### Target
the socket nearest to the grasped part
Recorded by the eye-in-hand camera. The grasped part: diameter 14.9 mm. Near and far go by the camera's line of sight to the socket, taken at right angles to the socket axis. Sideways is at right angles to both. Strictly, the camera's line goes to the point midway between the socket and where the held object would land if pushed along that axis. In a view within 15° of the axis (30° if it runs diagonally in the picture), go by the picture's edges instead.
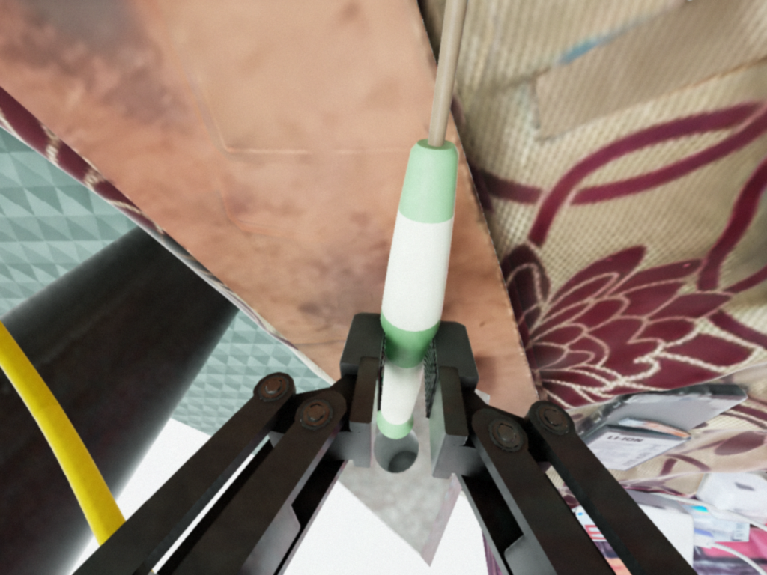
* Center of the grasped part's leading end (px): [394, 420]
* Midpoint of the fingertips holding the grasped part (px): [407, 326]
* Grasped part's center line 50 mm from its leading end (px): [405, 350]
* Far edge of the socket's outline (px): [387, 424]
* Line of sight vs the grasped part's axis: 21°
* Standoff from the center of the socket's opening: 10.2 mm
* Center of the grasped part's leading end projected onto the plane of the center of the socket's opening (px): [398, 430]
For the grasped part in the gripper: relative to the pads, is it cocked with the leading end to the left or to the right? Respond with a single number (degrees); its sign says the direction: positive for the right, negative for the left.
0
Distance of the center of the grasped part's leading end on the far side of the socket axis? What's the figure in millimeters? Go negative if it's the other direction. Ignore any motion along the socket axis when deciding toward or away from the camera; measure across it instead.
+5.1
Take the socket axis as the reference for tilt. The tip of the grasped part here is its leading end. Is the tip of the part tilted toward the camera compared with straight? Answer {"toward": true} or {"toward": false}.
{"toward": false}
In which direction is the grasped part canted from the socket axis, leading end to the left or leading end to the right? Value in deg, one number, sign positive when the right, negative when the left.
-11
